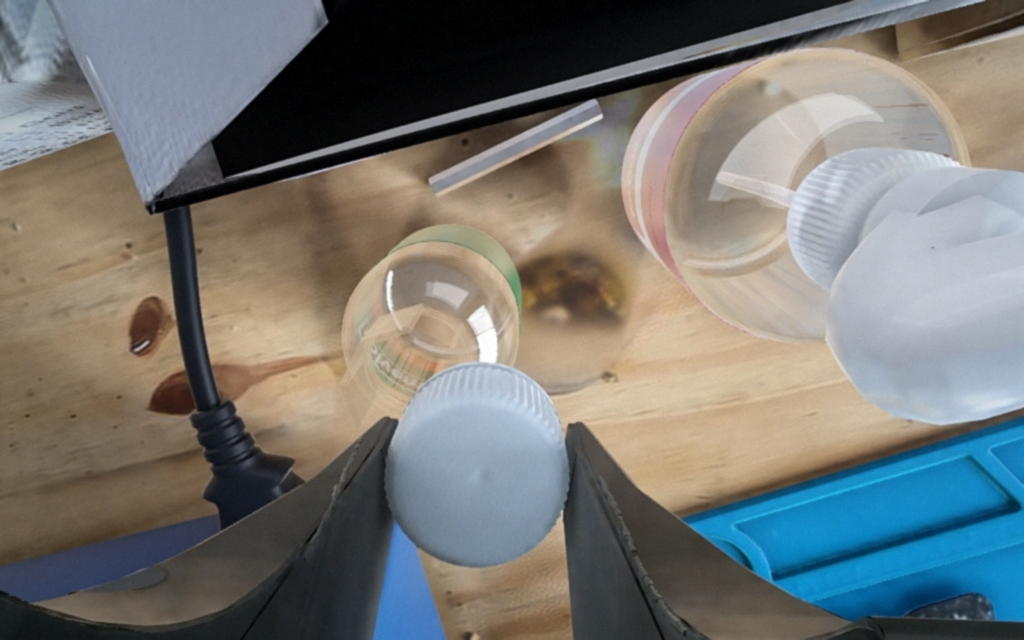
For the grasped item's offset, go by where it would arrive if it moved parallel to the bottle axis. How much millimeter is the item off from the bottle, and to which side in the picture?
17.2 mm to the right
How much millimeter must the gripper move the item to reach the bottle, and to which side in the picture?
17.2 mm to the left
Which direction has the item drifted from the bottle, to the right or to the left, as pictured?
It has drifted to the right.
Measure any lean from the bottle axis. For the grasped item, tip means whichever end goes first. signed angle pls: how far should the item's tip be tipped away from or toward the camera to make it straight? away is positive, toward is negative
-5°
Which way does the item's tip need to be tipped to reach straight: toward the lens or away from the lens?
Toward the lens, by 5°.
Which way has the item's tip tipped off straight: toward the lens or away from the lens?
Away from the lens, by 5°.
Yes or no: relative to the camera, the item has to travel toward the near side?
Yes
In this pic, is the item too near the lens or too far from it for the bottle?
Too far
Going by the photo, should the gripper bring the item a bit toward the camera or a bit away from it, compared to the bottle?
A bit toward the camera, 3.4 mm.
